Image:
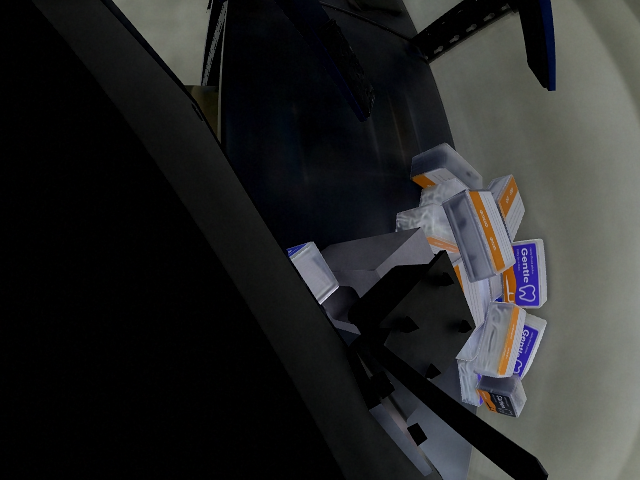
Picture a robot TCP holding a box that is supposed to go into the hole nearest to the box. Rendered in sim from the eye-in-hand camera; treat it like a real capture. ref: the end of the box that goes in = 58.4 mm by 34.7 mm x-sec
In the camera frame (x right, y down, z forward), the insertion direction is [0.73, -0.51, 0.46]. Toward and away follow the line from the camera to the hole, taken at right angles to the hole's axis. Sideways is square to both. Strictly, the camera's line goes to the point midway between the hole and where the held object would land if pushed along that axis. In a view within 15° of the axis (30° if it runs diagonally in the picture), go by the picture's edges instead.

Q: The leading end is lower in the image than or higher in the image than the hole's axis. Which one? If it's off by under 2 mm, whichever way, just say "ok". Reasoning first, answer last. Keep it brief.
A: Leading end at (306, 265), hole at (341, 305)
Gap along the axis ≈ 4.8 mm
Pushed straight in, it lands at (312, 262)
Its miss has a component of 52.5 px up in the image
Scale that way ≈ 1.39 px/mm
Offset = 52.5 / 1.39 = 37.8 mm
So: higher
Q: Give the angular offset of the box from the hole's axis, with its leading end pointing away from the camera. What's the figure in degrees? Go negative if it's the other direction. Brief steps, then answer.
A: Leading end at (306, 265)
10 mm back along its center line: (296, 273)
If it were straight, that would be at (296, 273)
The difference has a component of 0.4 px towards the camera
At about 0.5 px/mm, that's 0.4 / 0.5 = 0.8 mm
Its back end leans asin(0.8 / 10) = 5° that way, so its leading end points away from the camera
So: 5
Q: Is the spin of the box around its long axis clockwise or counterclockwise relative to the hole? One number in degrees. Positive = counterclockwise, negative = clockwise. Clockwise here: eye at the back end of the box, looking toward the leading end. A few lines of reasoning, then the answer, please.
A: Across its leading end, its midline runs from (294, 246) to (318, 284)
Matched to the hole, that would run from (294, 246) to (318, 284)
So it's rolled about 0°
So: 0
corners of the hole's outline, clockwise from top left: (310, 283), (353, 286), (379, 330), (332, 319)
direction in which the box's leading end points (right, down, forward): [0.67, -0.51, 0.54]
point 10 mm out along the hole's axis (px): (331, 313)
